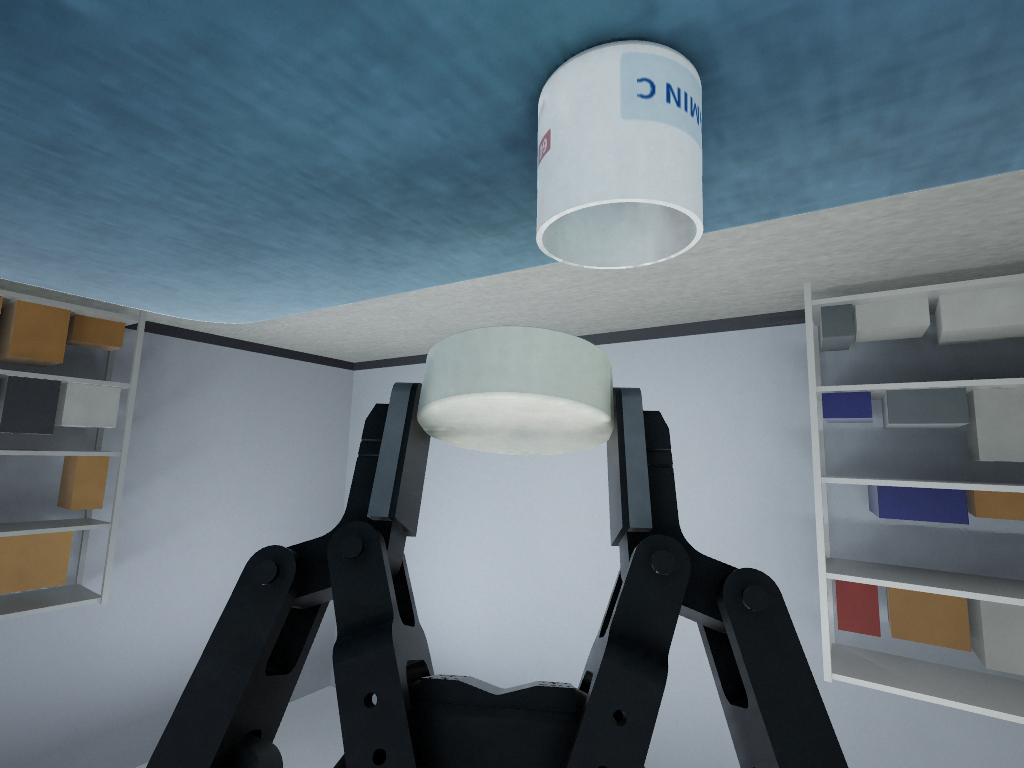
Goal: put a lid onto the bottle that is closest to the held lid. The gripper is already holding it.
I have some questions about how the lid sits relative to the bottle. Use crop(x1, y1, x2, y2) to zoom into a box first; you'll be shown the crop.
crop(210, 100, 790, 680)
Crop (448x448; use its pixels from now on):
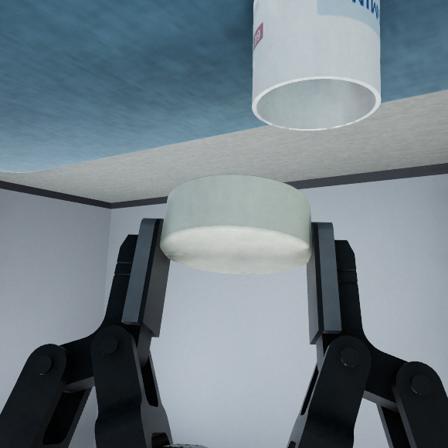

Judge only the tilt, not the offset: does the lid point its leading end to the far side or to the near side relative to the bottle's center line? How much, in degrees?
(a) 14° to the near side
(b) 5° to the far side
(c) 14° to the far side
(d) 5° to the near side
c

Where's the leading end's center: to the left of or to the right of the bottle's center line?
left

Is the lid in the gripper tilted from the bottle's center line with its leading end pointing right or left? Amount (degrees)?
0°
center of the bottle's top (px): [314, 107]
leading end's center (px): [238, 207]
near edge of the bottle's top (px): [321, 75]
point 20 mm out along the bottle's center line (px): [314, 157]
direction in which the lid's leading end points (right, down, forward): [0.05, -0.93, 0.37]
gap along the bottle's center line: 40.2 mm
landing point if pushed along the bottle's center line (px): [241, 106]
